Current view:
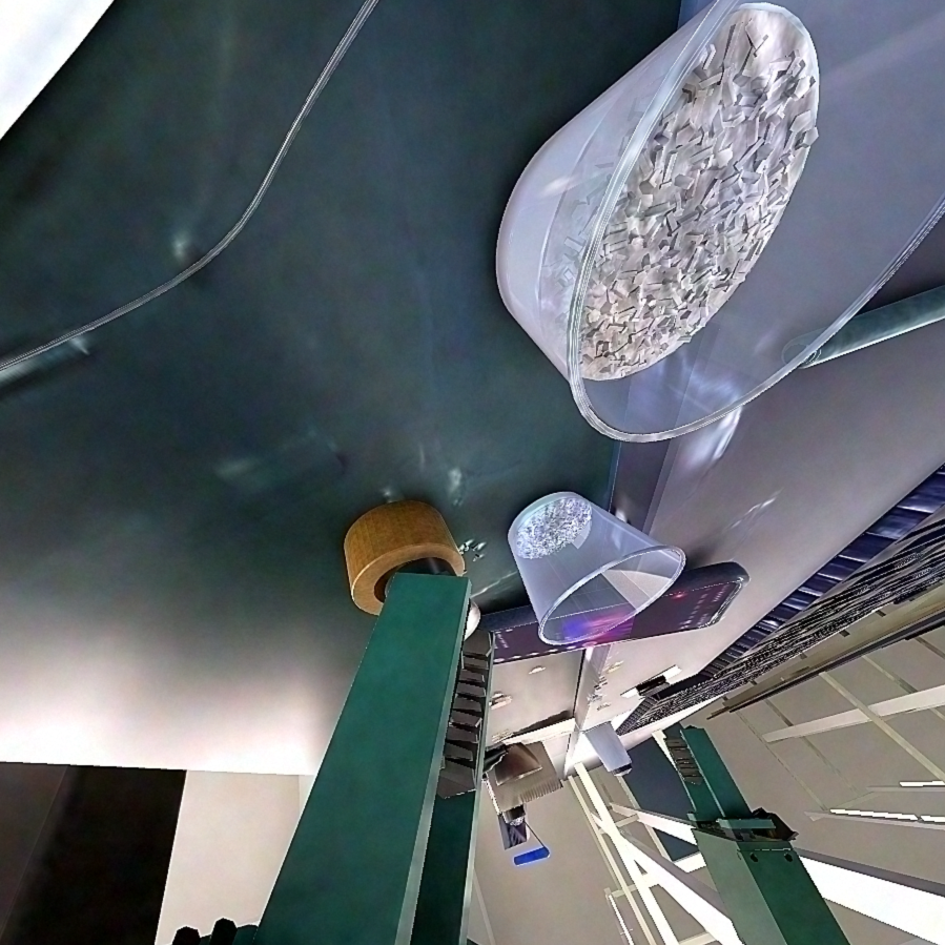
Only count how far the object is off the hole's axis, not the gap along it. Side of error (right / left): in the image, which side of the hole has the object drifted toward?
Right
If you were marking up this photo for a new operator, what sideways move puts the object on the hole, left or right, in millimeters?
Left, 3.6 mm
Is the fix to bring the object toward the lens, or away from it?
Away from the lens, 2.8 mm.
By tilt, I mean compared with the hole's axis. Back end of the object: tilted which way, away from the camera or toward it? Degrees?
Toward the camera, 5°
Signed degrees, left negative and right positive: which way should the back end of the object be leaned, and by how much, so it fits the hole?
-3°
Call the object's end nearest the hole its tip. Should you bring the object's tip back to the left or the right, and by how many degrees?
The right, 3°
